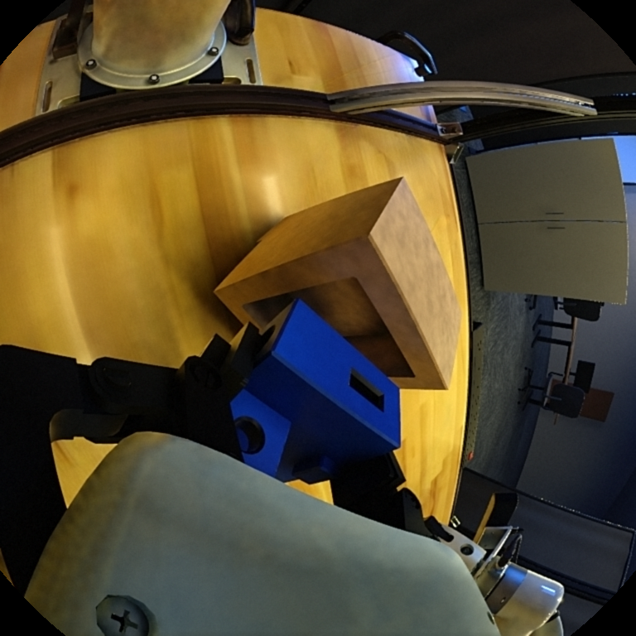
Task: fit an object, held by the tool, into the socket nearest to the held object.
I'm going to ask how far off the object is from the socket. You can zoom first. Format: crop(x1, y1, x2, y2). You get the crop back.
crop(190, 220, 490, 520)
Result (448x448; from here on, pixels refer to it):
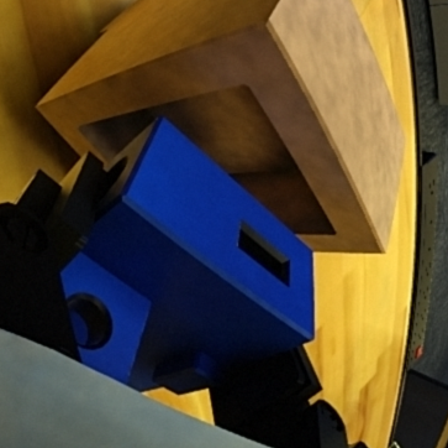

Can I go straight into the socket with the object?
No. Tilt the object's back end 8° to the left and 22° further from the camera, pivoting on its leading end. Roll it 16° clockwise, as seen from its back end. Then push it straight in.

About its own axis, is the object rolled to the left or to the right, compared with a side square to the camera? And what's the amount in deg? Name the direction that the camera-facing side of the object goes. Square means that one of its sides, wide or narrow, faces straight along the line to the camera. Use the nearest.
28° right
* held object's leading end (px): [156, 247]
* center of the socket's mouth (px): [197, 178]
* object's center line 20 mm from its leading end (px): [140, 297]
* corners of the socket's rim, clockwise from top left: [75, 126], [246, 83], [337, 235], [170, 229]
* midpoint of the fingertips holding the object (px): [159, 260]
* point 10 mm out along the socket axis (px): [185, 200]
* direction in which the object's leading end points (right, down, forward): [0.18, -0.54, 0.82]
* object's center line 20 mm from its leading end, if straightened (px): [126, 300]
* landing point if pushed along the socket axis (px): [195, 178]
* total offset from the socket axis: 1 mm
